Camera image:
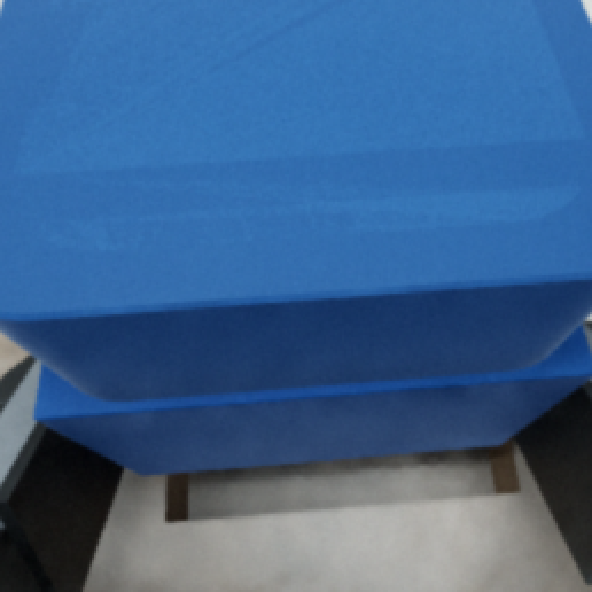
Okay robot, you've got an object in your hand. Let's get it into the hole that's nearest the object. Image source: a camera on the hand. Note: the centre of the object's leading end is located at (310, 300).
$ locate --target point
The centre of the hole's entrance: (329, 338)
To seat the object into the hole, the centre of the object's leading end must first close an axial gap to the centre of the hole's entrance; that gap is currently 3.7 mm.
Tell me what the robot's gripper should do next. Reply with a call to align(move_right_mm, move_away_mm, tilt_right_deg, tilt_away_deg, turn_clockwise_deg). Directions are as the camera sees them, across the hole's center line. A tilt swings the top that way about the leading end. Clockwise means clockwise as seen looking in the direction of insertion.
align(3.3, -7.1, -1, -4, 0)

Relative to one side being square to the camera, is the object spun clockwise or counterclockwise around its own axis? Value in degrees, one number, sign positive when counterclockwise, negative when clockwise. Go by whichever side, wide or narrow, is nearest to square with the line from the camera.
1
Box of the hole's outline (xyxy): [165, 192, 522, 523]
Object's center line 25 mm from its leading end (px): (306, 226)
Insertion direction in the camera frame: [0.01, 0.37, 0.93]
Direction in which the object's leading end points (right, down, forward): [0.00, 0.44, 0.90]
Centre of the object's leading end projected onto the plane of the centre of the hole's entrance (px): (311, 307)
